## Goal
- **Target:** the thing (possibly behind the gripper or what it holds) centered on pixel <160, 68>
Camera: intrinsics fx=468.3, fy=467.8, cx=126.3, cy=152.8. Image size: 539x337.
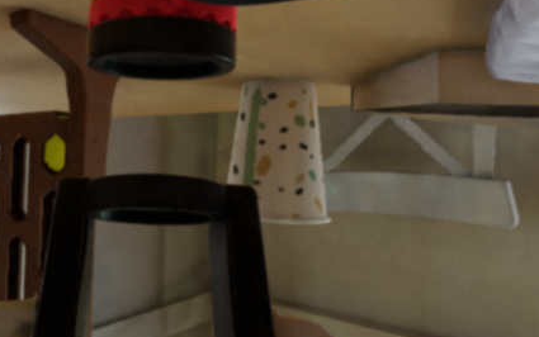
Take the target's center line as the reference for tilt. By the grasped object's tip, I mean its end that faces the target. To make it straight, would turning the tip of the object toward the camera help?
Yes
